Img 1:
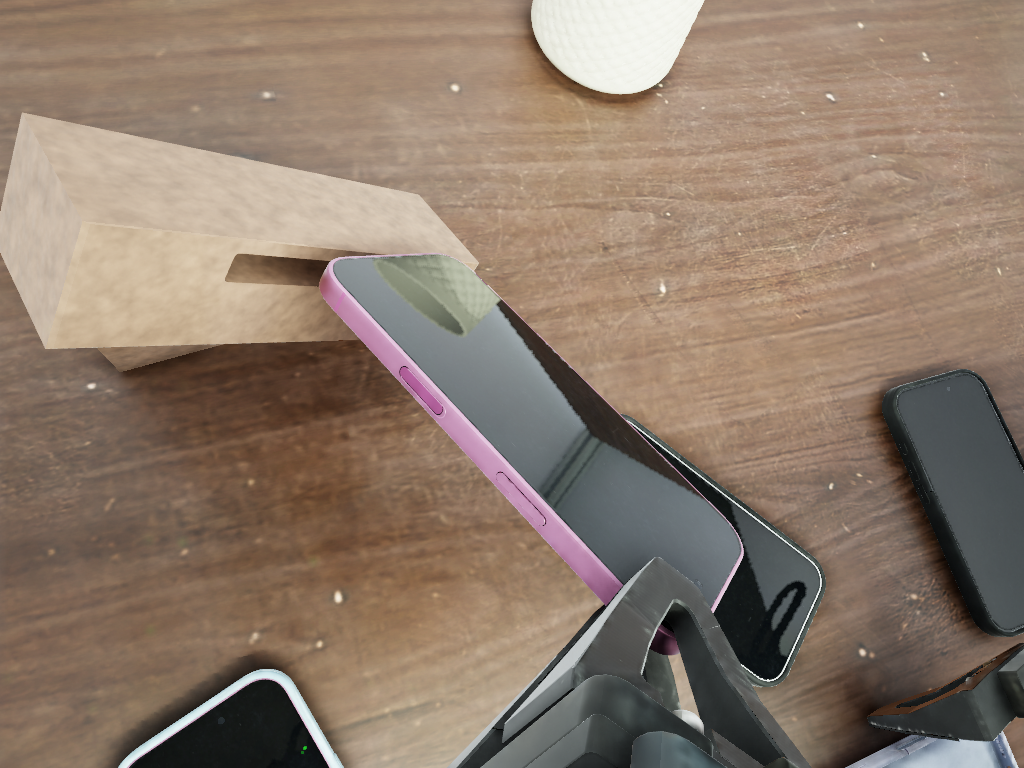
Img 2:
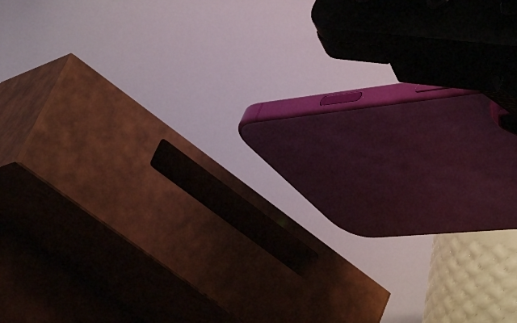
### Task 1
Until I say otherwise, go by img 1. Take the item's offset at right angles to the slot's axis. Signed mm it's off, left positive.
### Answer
-17.9 mm
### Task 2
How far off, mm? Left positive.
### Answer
-17.9 mm
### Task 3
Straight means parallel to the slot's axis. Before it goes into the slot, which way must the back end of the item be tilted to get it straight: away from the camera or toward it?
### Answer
The back end must be tilted 7° toward the camera.
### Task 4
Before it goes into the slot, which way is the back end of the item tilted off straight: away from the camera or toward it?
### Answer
The back end is tilted 7° away from the camera.
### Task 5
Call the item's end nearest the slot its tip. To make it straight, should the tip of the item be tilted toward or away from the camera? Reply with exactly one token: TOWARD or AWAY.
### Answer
AWAY
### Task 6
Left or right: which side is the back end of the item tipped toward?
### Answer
Right
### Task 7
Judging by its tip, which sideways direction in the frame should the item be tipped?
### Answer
Right
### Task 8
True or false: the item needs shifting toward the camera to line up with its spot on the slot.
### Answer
False
